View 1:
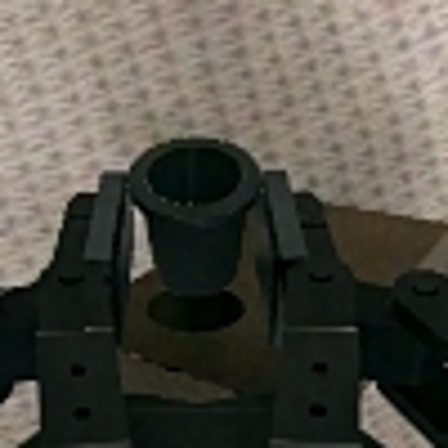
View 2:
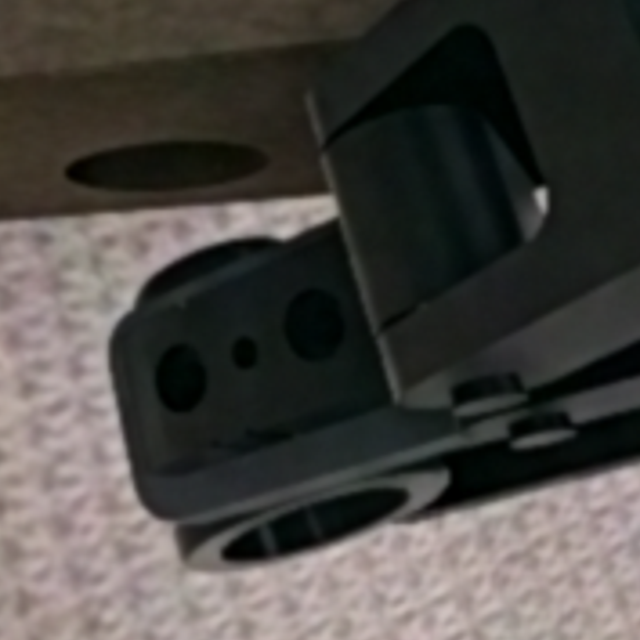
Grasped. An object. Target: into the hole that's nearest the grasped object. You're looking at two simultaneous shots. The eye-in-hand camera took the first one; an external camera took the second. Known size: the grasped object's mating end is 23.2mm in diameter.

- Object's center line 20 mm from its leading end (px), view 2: (277, 434)
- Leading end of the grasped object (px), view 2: (211, 274)
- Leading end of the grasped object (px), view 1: (196, 269)
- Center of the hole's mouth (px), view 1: (195, 308)
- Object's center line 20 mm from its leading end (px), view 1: (195, 208)
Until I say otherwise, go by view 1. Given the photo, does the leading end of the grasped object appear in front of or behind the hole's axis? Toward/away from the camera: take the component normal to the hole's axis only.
In front
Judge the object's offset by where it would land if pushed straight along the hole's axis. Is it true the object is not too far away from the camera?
Yes
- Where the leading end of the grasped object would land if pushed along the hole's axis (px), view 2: (201, 157)
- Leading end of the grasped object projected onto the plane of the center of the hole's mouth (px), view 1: (196, 318)
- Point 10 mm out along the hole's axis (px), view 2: (172, 247)
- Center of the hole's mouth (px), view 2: (165, 168)
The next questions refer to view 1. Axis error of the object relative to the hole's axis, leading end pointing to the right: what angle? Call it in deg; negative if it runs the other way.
1
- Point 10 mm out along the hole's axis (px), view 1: (195, 273)
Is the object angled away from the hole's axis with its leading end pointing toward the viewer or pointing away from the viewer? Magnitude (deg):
Away, 20 deg
